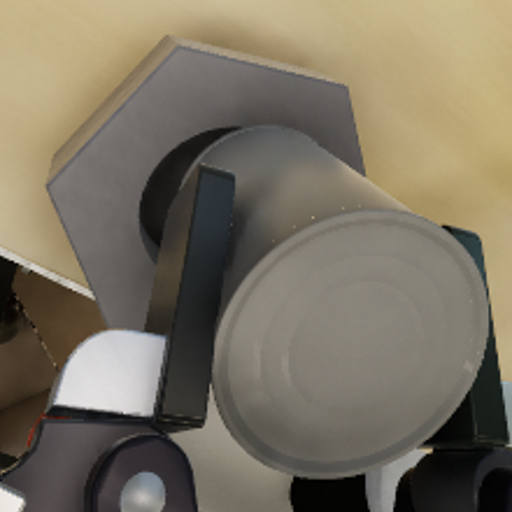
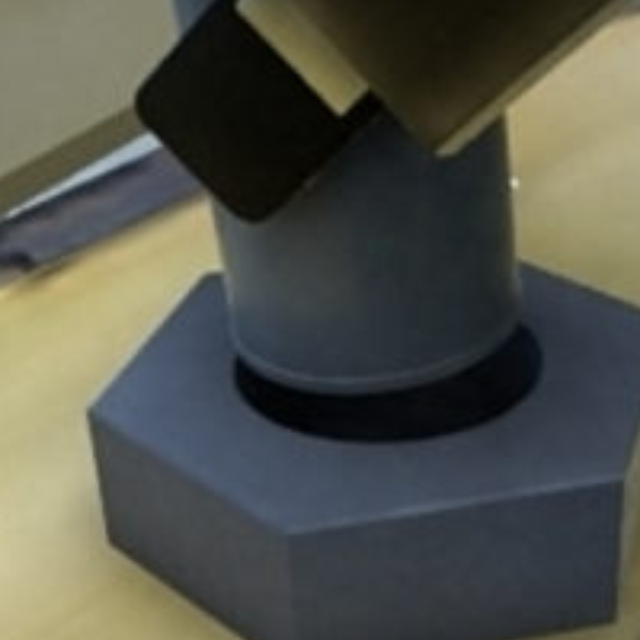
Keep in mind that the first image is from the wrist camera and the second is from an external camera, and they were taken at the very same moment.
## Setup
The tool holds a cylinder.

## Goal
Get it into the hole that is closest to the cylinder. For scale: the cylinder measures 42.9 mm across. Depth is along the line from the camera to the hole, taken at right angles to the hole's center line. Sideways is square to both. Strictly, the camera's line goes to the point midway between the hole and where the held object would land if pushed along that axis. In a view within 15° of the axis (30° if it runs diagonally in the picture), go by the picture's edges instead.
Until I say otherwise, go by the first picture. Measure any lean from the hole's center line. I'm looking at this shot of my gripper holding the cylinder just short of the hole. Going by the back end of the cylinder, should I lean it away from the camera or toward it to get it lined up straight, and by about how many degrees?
Away from the camera, 4.9°

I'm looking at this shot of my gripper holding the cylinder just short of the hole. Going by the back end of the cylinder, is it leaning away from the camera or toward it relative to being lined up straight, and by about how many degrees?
Toward the camera, 4.9°

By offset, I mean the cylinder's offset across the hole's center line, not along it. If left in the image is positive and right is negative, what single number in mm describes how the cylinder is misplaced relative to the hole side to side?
-7 mm
